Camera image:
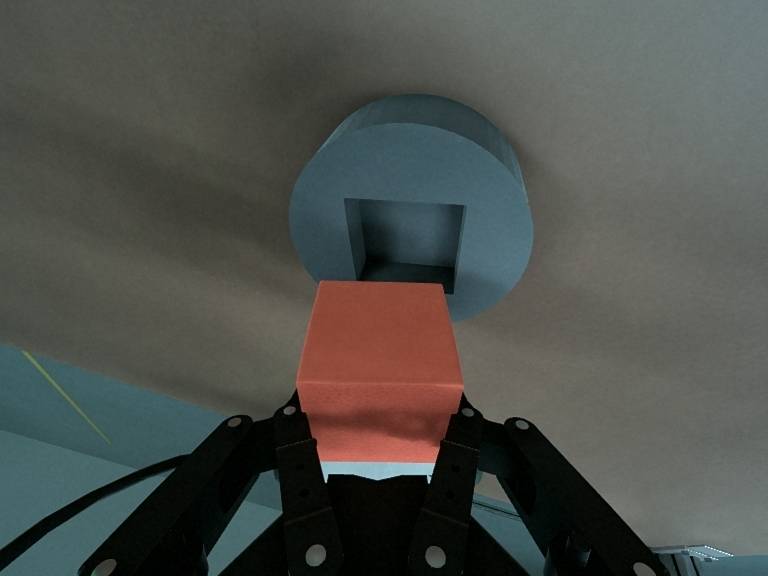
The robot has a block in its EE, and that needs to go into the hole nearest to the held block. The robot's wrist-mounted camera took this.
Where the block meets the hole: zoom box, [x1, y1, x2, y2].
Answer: [290, 100, 680, 490]
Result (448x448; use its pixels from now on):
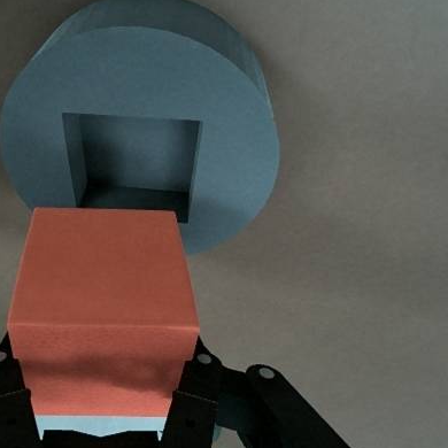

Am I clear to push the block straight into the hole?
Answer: No. Tilt the block's tail end 9° left and 8° to the far side, pivoting on its leading end. Turn it 3° counterclockwise, as seen from its tail end. Shift the block 2.7 mm right and 28.8 mm to the near side. Then guide it straight in.
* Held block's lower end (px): (103, 258)
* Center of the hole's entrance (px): (130, 173)
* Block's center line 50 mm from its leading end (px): (102, 352)
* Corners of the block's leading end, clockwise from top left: (34, 206), (175, 209), (159, 300), (45, 298)
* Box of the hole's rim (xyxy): [61, 112, 203, 223]
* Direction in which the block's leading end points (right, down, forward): [0.00, -0.62, 0.79]
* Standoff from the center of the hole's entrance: 32.3 mm
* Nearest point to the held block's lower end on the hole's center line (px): (119, 219)
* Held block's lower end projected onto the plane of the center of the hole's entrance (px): (115, 212)
